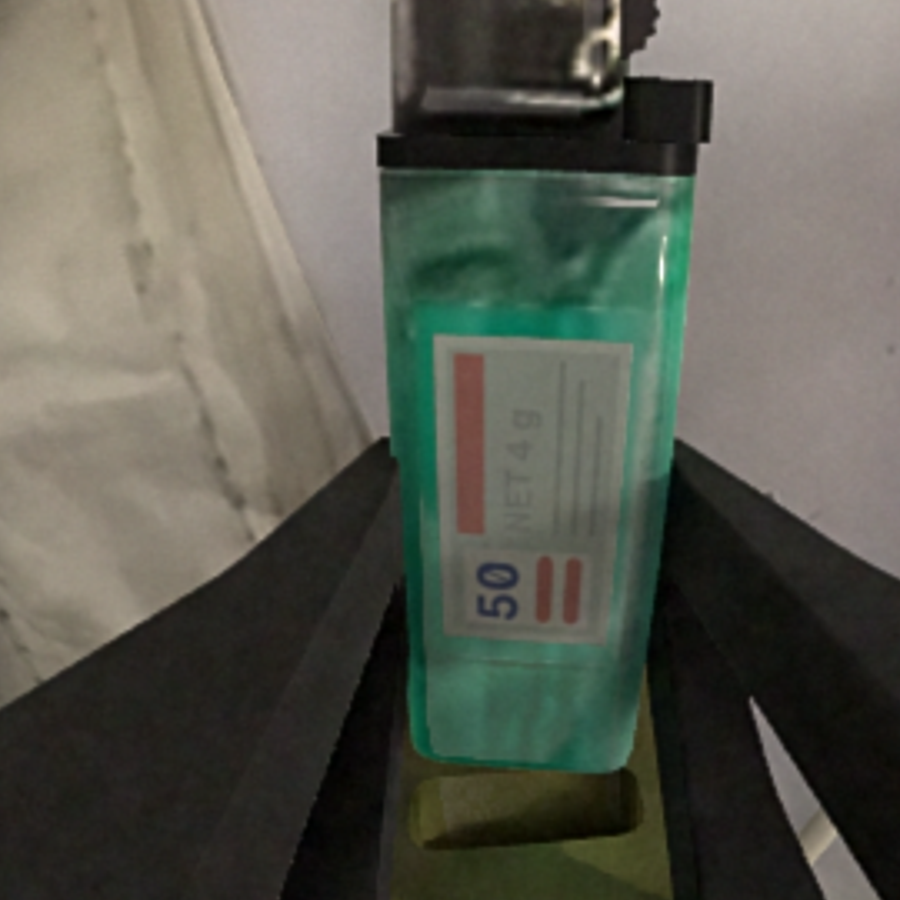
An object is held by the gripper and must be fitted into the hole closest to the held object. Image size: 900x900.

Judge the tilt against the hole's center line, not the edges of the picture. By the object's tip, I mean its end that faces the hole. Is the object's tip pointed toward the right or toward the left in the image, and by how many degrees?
Toward the left, 4°
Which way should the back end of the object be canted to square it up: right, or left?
It should be canted left.
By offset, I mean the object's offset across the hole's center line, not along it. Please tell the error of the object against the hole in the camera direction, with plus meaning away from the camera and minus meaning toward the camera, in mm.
+6.6 mm
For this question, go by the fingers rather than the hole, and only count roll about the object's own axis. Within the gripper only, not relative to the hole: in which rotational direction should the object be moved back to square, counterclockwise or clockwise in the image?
Counterclockwise
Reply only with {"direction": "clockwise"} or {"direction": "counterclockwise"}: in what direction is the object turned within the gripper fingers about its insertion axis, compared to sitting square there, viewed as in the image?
{"direction": "clockwise"}
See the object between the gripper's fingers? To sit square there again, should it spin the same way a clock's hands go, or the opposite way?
It should spin the opposite way to a clock's hands, by 7°.
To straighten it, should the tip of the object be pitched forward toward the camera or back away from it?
The tip should be pitched forward toward the camera.
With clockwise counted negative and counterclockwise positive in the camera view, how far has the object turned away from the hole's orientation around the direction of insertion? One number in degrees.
-8°
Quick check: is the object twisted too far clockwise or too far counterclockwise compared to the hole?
clockwise
